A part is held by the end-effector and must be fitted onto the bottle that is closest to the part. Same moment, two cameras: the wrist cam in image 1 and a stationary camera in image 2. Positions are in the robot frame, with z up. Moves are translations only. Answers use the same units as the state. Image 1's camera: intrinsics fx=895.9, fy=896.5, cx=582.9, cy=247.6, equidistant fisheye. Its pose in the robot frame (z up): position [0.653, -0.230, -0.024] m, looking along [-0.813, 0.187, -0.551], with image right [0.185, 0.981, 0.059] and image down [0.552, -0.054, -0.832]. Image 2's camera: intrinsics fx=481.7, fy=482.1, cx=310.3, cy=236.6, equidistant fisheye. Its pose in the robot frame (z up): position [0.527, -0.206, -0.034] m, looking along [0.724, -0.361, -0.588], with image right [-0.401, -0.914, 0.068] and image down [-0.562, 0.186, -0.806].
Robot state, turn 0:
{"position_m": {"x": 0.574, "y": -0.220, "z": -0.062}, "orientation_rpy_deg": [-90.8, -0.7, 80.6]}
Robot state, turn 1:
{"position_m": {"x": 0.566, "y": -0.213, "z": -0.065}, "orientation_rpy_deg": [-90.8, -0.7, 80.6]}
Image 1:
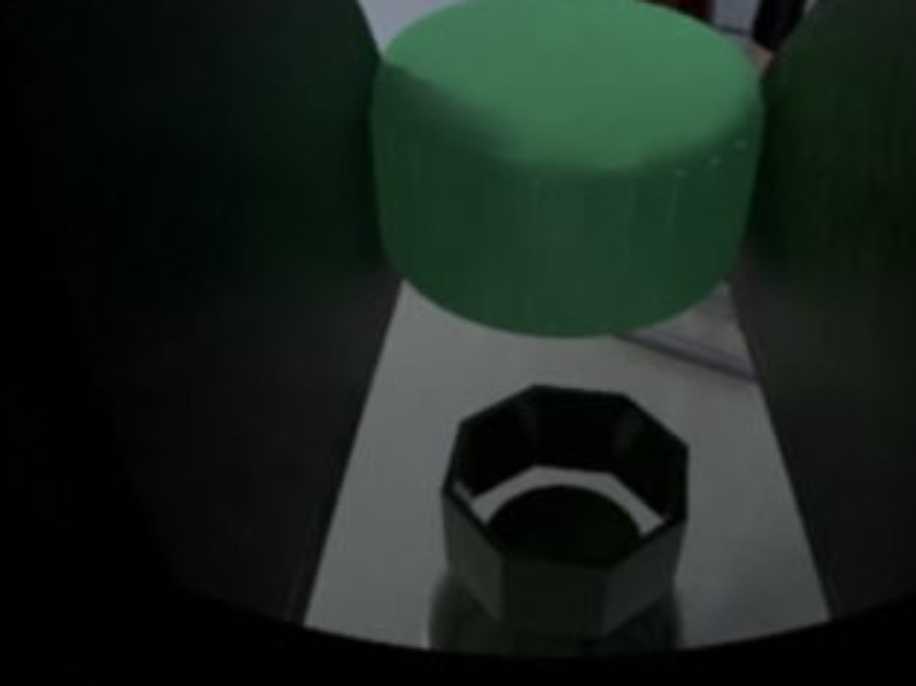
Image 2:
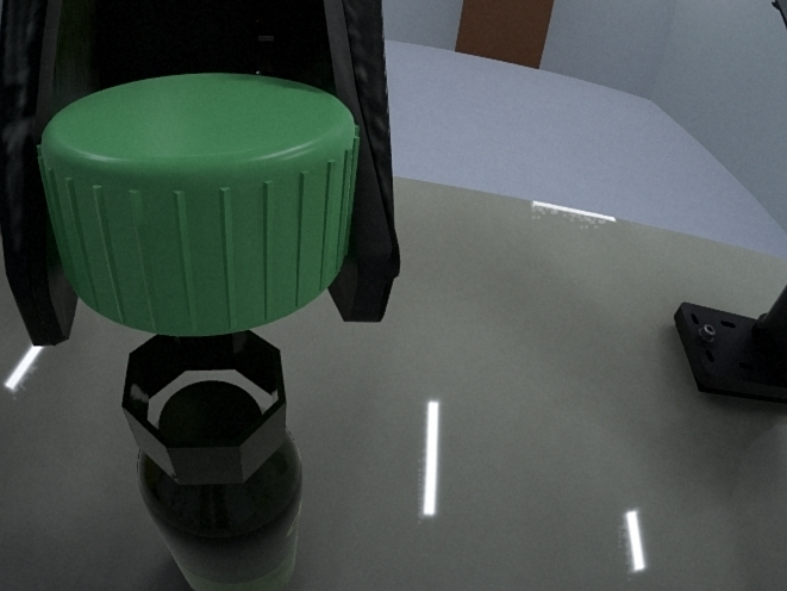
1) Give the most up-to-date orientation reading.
[-90.8, -0.7, 80.6]
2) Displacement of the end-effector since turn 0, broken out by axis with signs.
{"x": -0.008, "y": 0.007, "z": -0.003}
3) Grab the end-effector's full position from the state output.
{"x": 0.566, "y": -0.213, "z": -0.065}
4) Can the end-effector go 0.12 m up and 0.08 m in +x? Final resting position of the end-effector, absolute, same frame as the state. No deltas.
{"x": 0.646, "y": -0.213, "z": 0.055}
